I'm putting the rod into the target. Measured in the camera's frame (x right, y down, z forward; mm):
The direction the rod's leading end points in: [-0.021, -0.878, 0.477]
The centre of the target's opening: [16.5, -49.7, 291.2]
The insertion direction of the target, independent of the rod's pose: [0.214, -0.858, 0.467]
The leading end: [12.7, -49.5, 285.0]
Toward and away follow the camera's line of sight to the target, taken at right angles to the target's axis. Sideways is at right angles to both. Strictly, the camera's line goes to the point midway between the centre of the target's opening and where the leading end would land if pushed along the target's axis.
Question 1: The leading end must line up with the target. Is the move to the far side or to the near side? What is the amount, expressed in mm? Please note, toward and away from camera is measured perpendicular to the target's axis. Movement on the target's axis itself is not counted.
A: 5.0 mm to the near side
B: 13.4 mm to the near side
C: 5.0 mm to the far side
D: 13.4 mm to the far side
C
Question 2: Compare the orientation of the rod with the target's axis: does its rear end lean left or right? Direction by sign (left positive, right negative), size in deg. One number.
-13
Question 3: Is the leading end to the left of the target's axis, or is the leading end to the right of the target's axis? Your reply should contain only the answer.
left
